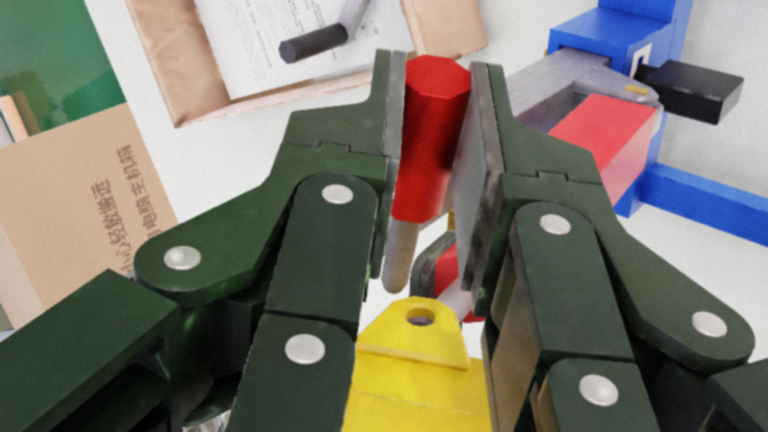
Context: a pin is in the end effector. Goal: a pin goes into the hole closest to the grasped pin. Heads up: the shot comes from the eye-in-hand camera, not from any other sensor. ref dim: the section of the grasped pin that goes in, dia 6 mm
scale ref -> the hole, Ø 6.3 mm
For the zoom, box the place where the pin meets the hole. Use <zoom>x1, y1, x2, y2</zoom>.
<zoom>310, 180, 520, 390</zoom>
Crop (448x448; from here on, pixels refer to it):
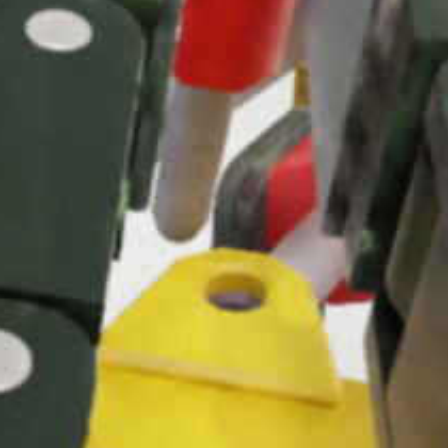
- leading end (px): (177, 226)
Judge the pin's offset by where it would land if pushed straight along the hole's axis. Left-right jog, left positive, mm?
-6.3 mm
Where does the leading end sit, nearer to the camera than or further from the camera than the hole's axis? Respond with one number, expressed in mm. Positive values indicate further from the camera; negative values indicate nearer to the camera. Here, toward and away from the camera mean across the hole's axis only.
6.5
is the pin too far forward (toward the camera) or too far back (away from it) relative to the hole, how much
too far back, 6.5 mm
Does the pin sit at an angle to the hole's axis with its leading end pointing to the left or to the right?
left
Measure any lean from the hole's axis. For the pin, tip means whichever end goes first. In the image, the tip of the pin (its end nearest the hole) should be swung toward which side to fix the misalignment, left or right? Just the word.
right
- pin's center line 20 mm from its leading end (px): (205, 91)
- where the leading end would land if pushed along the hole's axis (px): (176, 245)
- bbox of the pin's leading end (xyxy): [151, 206, 203, 247]
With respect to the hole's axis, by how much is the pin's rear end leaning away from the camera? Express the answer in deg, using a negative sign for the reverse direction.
-14
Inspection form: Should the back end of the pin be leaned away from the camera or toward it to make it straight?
The back end should be leaned 14° away from the camera.
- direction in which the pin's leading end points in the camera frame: [-0.12, 0.70, 0.70]
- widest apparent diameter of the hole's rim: 65 px
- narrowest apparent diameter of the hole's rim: 39 px
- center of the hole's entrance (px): (236, 288)
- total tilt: 15°
